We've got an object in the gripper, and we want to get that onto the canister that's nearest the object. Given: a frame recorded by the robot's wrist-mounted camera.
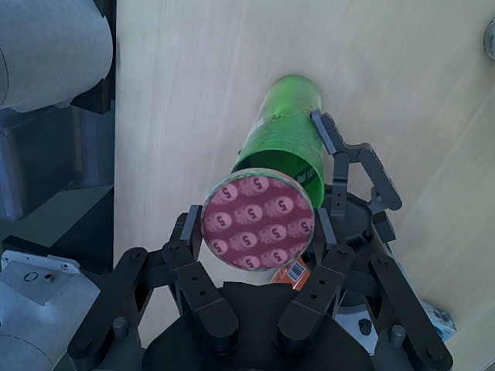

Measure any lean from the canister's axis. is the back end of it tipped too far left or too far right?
right

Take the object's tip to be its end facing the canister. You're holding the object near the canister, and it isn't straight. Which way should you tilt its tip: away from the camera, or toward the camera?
toward

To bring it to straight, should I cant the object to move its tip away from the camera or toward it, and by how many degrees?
Tip toward the camera, 8°

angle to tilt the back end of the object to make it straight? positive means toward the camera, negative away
-8°

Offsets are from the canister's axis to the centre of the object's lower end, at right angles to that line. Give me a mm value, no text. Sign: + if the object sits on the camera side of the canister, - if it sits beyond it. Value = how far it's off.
-7

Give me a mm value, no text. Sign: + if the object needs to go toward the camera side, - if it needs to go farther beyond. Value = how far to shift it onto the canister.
7

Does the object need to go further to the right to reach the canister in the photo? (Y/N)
Y
